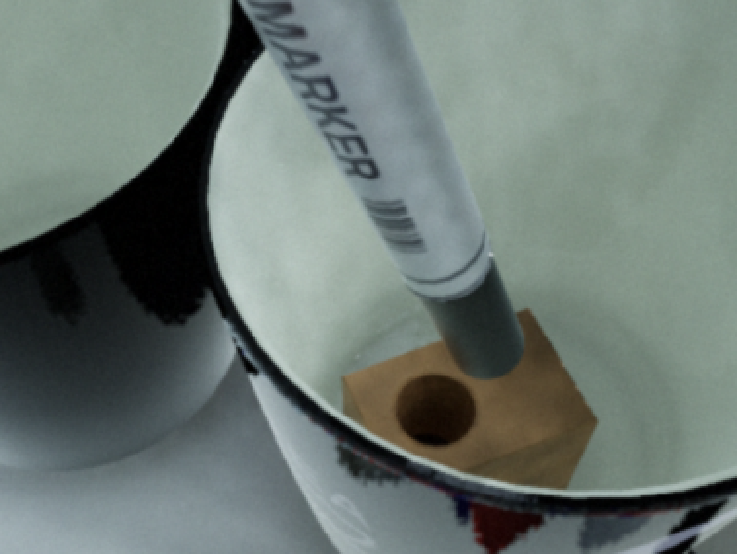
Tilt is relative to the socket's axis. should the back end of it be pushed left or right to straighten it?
right
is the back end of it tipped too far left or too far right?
left
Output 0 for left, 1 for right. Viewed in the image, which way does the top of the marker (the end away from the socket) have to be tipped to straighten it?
1
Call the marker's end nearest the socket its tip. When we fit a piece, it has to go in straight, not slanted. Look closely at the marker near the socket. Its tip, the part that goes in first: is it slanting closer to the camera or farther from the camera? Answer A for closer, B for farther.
B
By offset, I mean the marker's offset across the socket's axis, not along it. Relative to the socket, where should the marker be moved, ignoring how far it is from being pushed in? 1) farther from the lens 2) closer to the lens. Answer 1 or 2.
1
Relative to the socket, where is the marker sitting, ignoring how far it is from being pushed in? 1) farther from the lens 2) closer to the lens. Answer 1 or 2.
2
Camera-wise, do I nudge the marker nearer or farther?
farther
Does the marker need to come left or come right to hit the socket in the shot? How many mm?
Left, 6 mm
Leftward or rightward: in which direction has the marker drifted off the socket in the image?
Rightward
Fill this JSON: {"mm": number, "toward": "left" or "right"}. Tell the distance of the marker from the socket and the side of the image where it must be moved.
{"mm": 6, "toward": "left"}
